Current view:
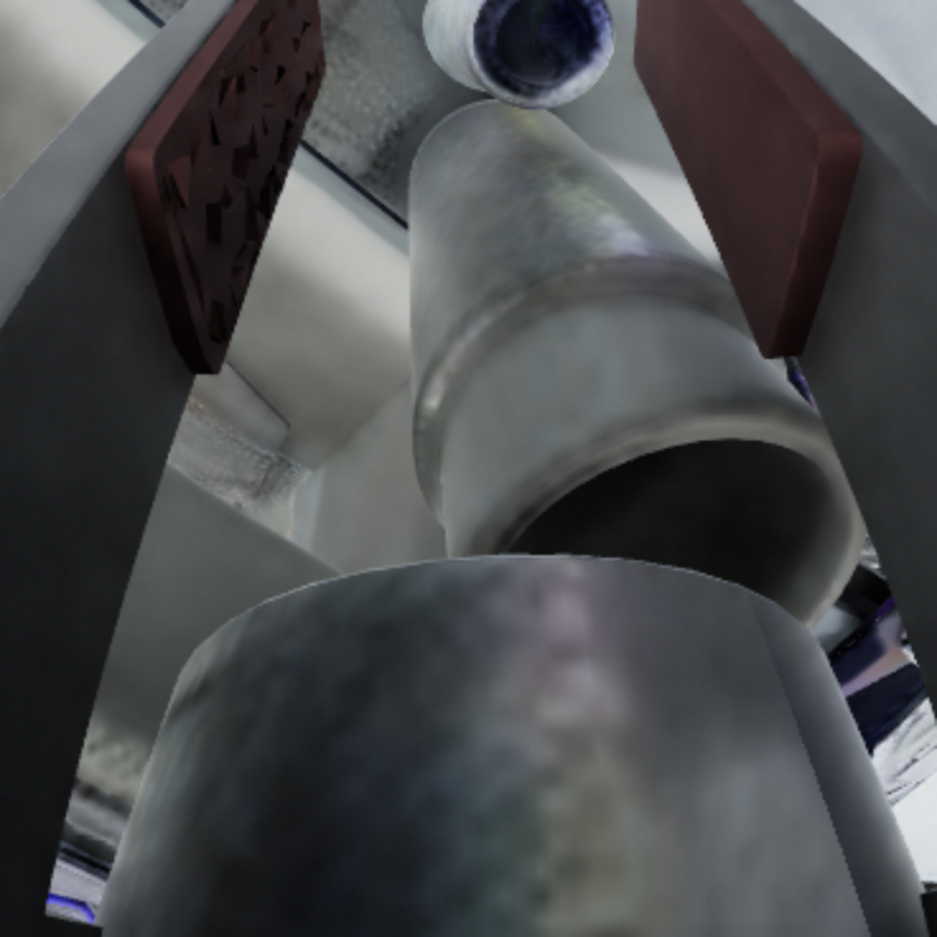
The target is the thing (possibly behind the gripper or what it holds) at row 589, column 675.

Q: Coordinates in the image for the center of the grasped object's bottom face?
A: (505, 761)

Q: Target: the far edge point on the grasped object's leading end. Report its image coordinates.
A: (562, 863)

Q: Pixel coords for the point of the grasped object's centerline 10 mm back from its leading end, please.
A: (508, 846)

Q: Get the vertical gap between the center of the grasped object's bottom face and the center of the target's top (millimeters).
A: 21

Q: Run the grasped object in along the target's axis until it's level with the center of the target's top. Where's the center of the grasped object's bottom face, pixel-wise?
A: (484, 616)

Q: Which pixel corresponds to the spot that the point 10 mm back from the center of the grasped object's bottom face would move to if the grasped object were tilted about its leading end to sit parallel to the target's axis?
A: (517, 844)

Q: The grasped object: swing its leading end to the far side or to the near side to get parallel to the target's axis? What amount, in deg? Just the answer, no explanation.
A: 1° to the far side

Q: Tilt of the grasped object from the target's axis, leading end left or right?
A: Right

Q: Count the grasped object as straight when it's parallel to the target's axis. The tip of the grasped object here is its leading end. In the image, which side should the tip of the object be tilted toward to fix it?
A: Left

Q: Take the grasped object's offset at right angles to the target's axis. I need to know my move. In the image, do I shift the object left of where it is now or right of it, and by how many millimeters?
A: Right of it, 23 mm

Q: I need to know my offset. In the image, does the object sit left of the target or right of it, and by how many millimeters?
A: Left of it, 23 mm
